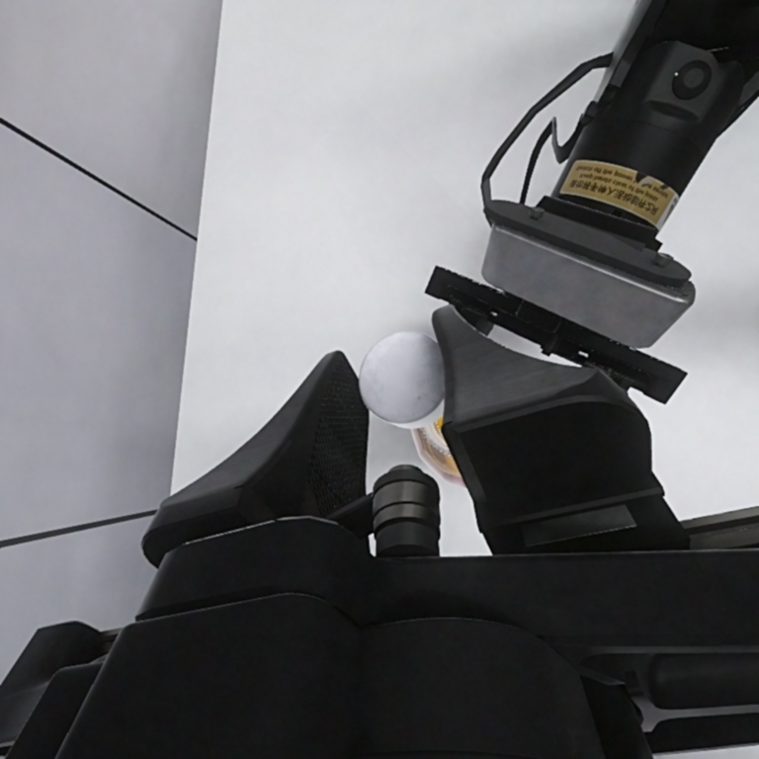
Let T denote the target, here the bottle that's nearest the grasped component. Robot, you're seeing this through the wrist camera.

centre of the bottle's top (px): [454, 416]
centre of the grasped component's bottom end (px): [413, 384]
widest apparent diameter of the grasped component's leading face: 89 px
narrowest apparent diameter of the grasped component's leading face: 83 px
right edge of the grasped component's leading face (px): [457, 381]
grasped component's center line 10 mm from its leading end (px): [403, 377]
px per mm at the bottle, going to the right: 3.0
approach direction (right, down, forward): [0.34, 0.14, 0.93]
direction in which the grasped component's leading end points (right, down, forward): [0.37, 0.24, 0.90]
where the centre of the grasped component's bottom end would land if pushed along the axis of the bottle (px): [417, 386]
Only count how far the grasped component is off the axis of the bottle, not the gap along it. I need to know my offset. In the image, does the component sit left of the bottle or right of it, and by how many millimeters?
Left of it, 12.8 mm
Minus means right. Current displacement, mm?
12.8 mm
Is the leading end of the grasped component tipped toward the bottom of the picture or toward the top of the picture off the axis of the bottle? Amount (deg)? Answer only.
down, 5.8 deg
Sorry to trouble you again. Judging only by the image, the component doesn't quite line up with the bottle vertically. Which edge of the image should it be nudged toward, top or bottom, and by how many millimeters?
Bottom, 10.7 mm
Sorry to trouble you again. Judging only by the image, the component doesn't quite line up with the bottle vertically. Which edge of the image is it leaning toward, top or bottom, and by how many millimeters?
Top, 10.7 mm
